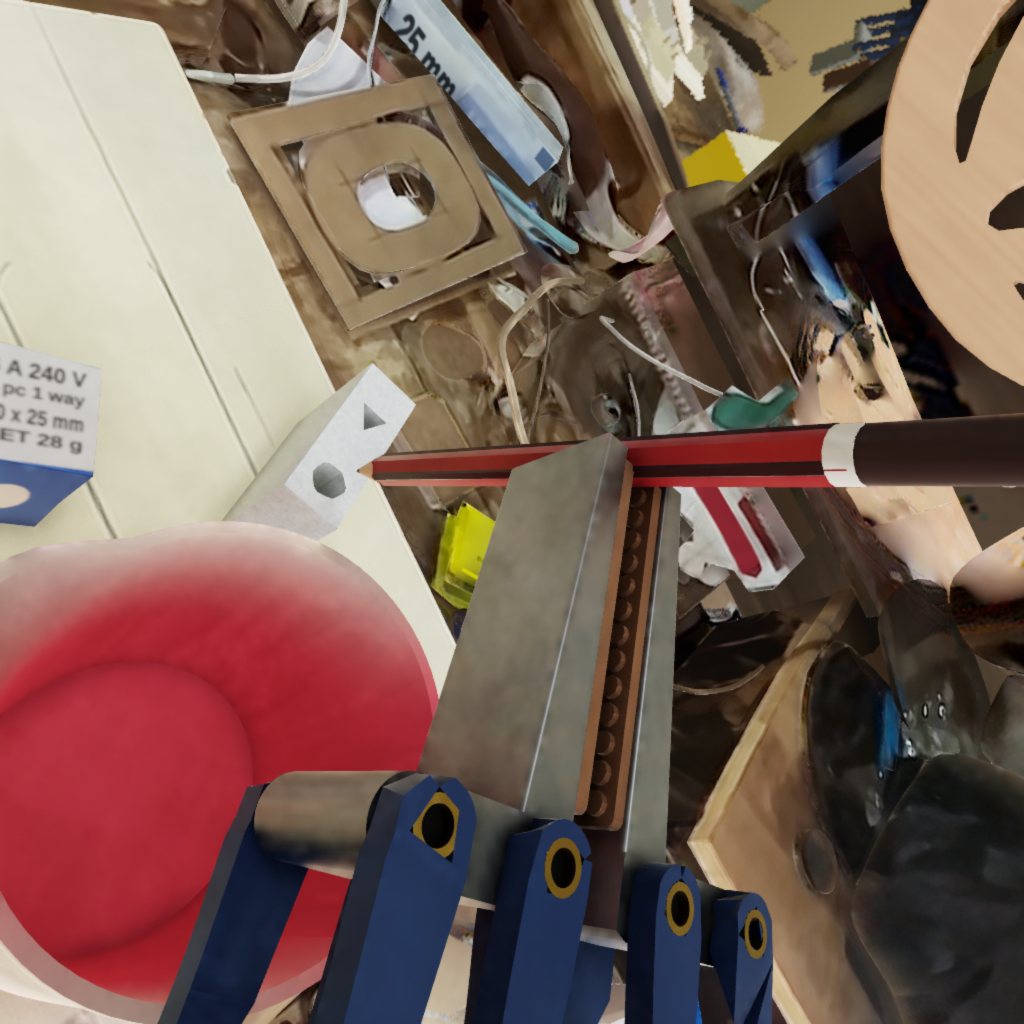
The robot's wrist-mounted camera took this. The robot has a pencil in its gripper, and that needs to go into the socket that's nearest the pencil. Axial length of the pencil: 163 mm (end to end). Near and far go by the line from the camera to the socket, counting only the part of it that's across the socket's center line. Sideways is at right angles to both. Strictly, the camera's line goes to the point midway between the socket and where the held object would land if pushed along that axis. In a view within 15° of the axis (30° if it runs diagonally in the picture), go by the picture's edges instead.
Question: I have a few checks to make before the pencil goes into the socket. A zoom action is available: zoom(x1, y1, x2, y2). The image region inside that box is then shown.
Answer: zoom(300, 390, 440, 530)
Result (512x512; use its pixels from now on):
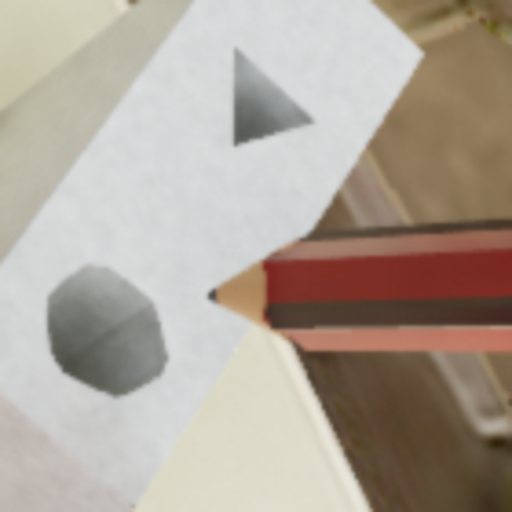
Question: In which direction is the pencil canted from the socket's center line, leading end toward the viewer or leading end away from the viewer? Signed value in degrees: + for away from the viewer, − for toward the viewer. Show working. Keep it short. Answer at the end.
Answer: Leading end at (210, 295)
30 mm back along its center line: (418, 289)
If it were straight, that would be at (454, 139)
The difference has a component of 91.7 px toward the viewer
At about 11.21 px/mm, that's 91.7 / 11.21 = 8.2 mm
Its tail end leans asin(8.2 / 30) = 16° that way, so its leading end points away from the viewer
Answer: 16
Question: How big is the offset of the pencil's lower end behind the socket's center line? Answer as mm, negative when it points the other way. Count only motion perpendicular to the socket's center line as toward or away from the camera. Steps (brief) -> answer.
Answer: Leading end at (210, 295), socket at (106, 331)
Gap along the axis ≈ 17.3 mm
Pushed straight in, it lands at (89, 372)
Its miss has a component of 37.2 px toward the viewer
Scale that way ≈ 10.59 px/mm
Offset = 37.2 / 10.59 = 3.5 mm
Answer: -3.5
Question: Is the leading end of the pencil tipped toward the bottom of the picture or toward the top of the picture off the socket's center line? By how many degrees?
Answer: Up, 13°
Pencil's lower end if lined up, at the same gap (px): (226, 252)
